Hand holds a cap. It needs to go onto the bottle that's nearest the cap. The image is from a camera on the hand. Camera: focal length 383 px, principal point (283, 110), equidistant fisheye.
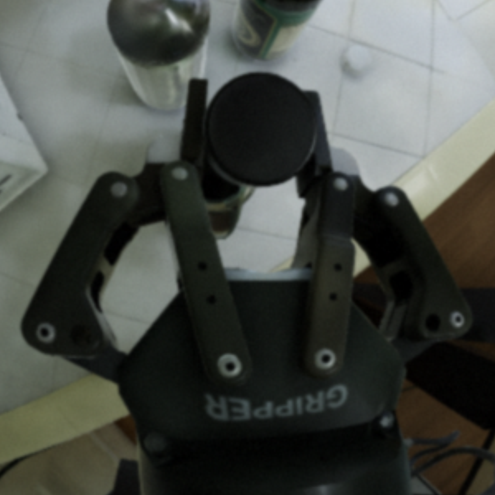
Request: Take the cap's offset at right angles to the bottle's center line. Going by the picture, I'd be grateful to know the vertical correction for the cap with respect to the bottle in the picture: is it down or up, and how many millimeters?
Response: Down, 9.4 mm
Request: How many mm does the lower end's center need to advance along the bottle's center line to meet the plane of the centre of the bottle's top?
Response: Can't tell exactly when looking along the axis: roughly 23 to 41 mm. A side view would help.
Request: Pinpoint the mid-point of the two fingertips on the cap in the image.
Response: (251, 97)
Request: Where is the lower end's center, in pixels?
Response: (254, 133)
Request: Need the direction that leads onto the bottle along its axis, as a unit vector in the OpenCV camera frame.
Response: [-0.22, 0.24, 0.94]
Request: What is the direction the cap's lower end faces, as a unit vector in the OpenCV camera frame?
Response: [-0.26, 0.18, 0.95]
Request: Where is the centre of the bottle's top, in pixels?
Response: (216, 165)
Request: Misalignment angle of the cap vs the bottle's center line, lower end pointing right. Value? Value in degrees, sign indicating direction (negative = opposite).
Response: -2
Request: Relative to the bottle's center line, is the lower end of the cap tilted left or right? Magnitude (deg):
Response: Left, 2°
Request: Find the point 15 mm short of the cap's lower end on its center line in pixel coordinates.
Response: (263, 128)
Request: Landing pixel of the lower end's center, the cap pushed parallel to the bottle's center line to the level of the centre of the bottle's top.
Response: (245, 145)
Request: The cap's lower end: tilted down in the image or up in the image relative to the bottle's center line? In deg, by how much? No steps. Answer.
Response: Up, 4°
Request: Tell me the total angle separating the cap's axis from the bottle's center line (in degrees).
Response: 4°
